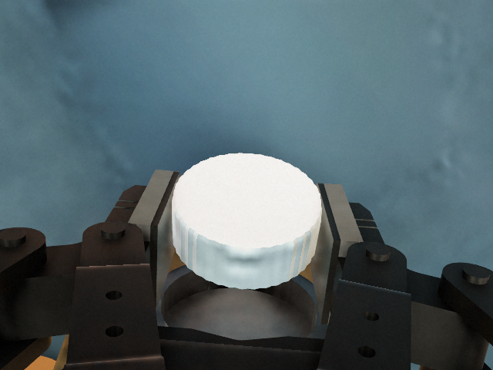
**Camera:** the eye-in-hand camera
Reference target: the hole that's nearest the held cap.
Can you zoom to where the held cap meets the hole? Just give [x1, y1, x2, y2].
[100, 100, 370, 370]
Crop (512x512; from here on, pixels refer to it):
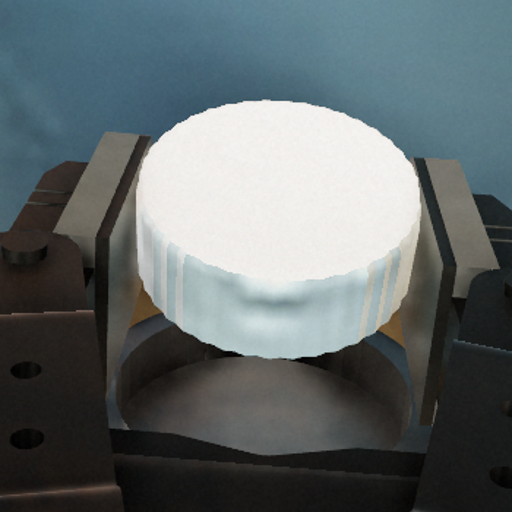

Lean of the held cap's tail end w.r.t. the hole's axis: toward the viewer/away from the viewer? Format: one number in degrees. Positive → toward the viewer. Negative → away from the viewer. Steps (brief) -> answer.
If it were straight, the held cap would be seen about 62° from end-on
It's seen about 47° from end-on
Its tail end leans 62 - 47 = 15° toward the viewer, so its leading end points away from the viewer
So: 15

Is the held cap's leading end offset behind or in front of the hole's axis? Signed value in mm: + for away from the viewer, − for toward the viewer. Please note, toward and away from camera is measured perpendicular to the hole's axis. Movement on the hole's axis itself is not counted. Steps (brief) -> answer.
Leading end at (274, 255), hole at (264, 387)
Gap along the axis ≈ 18.4 mm
Pushed straight in, it lands at (265, 364)
Its miss has a component of 23.1 px away from the viewer
Scale that way ≈ 3.86 px/mm
Offset = 23.1 / 3.86 = 6.0 mm
So: 6.0
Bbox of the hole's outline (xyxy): [116, 312, 411, 485]
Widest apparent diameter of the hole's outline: 296 px
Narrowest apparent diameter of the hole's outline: 173 px
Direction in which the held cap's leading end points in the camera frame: [-0.06, 0.78, 0.62]
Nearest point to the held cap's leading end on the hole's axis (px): (273, 275)
